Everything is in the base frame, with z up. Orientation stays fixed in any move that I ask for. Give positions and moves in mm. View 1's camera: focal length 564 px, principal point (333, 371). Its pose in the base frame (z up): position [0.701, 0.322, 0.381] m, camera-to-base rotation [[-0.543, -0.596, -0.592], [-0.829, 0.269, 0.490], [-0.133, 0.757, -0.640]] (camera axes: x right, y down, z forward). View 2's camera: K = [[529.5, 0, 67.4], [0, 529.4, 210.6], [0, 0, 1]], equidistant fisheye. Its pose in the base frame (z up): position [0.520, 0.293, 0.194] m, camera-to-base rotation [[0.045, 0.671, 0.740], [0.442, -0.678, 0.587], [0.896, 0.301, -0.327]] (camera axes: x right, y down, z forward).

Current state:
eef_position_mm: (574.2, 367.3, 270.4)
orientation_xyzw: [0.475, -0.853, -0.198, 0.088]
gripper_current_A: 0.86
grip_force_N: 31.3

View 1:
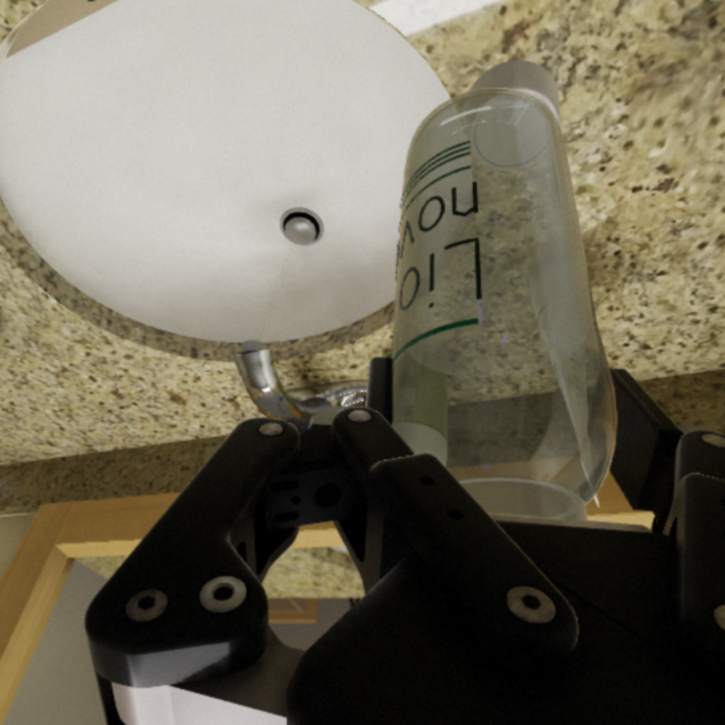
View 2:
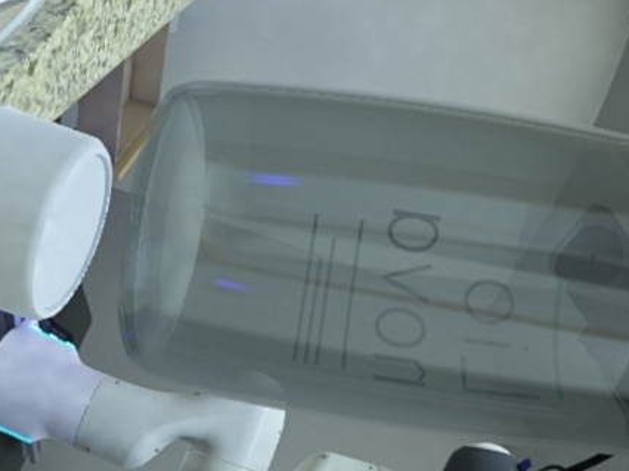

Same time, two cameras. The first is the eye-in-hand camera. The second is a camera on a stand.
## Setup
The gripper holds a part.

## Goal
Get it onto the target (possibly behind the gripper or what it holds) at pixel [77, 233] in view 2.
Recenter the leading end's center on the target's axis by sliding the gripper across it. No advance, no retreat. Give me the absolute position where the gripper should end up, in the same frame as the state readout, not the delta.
(570.1, 356.1, 270.4)
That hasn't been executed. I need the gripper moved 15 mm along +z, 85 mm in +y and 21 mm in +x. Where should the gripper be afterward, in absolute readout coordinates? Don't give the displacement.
(595.2, 452.3, 285.4)
